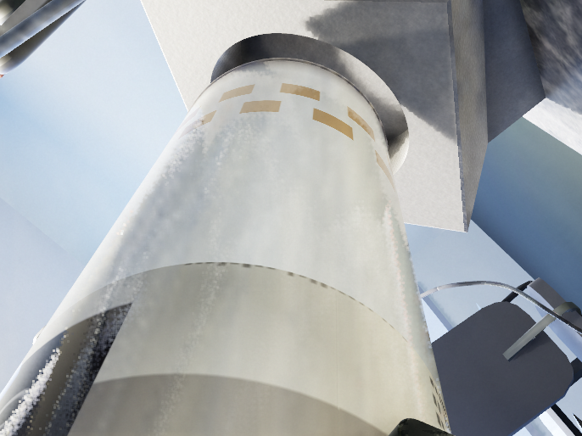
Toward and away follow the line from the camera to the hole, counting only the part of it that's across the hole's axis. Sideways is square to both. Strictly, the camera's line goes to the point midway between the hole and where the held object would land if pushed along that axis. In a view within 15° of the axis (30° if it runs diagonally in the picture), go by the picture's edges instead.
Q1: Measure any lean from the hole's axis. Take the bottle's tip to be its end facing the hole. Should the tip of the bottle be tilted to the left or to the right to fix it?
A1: The tip should be tilted to the right.
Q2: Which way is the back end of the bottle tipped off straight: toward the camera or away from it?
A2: The back end is tipped toward the camera.
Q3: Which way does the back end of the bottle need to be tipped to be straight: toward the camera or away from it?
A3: The back end needs to be tipped away from the camera.
